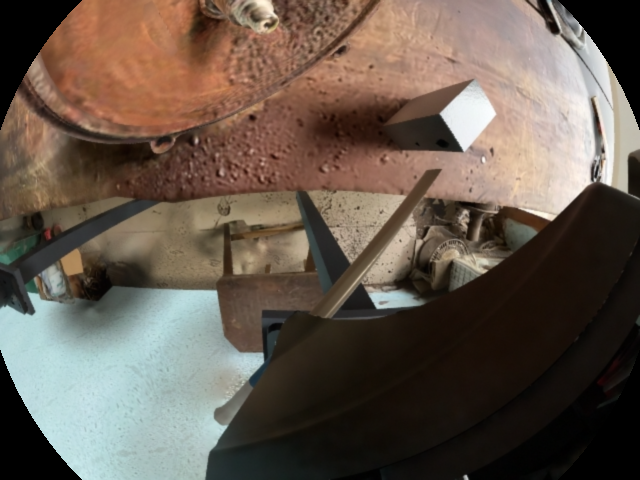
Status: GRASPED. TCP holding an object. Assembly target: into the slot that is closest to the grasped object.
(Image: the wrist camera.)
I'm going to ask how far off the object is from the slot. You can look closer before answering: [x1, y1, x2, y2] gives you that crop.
[360, 110, 480, 230]
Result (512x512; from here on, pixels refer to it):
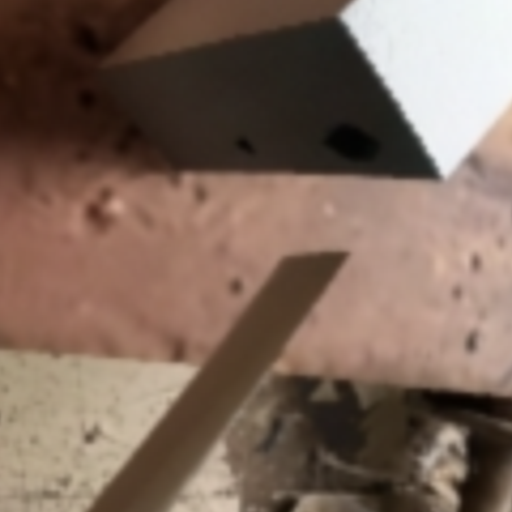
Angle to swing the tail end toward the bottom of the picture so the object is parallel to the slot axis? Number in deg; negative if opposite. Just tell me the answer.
-6
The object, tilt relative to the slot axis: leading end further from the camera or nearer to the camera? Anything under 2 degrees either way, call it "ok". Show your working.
If it were straight, the object would be seen about 67° from end-on
It's seen about 56° from end-on
Its tail end leans 67 - 56 = 11° nearer to the camera, so its leading end points further from the camera
=> further
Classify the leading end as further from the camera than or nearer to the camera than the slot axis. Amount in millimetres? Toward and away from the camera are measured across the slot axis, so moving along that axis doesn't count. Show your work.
Leading end at [315, 254], slot at [350, 143]
Gap along the axis ≈ 18.4 mm
Pushed straight in, it lands at [396, 167]
Its miss has a component of 14.6 px nearer to the camera
Scale that way ≈ 3.43 px/mm
Offset = 14.6 / 3.43 = 4.3 mm
=> nearer, 4.3 mm
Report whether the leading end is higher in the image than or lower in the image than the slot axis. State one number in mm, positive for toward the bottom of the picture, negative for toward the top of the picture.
6.7
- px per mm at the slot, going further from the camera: 3.3
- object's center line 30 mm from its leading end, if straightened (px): [163, 414]
